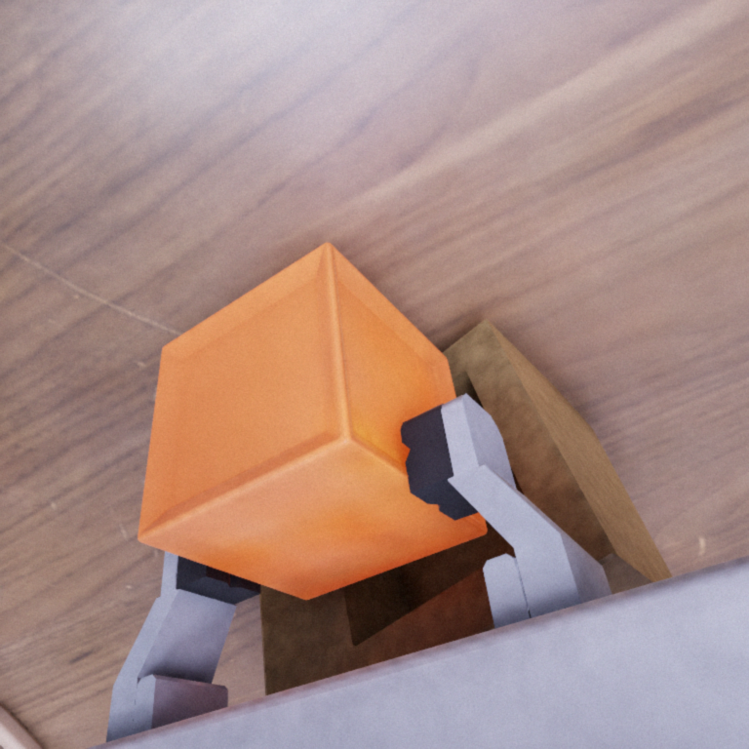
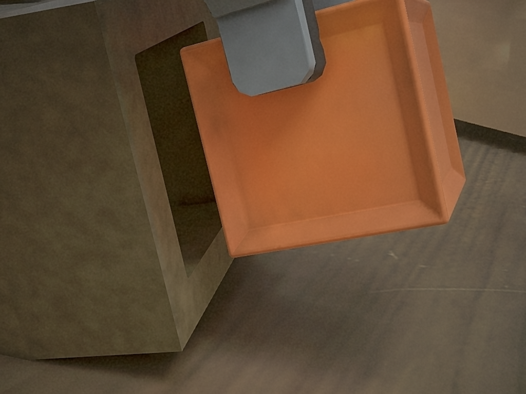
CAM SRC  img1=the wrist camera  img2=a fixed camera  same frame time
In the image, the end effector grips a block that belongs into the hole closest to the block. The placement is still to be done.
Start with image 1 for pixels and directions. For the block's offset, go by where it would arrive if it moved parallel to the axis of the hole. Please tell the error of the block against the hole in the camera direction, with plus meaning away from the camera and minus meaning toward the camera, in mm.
+2.8 mm

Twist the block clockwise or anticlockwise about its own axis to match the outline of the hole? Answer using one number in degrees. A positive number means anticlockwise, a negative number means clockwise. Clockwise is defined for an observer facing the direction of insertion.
10

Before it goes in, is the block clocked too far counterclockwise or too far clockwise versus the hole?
clockwise

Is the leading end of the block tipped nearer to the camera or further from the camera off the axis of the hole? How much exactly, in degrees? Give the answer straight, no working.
7° further

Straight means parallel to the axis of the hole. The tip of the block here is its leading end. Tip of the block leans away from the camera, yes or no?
Yes

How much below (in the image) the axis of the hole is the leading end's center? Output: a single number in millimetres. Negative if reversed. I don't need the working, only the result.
-0.7
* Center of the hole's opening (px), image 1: (413, 499)
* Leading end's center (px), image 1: (379, 475)
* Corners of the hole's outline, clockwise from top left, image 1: (324, 477), (465, 369), (540, 530), (353, 647)
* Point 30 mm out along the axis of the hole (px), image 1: (339, 453)
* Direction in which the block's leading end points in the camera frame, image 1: [0.56, 0.46, 0.68]
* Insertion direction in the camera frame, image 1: [0.65, 0.49, 0.58]
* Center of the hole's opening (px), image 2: (196, 139)
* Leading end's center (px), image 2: (241, 142)
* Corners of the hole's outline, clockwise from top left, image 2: (133, 55), (203, 20), (240, 198), (187, 279)
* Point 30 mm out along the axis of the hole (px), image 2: (302, 125)
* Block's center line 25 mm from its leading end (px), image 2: (328, 123)
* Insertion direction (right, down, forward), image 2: [-0.96, 0.10, 0.25]
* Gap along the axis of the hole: 12.4 mm
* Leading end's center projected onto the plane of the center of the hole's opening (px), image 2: (199, 147)
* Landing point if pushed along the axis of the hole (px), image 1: (408, 493)
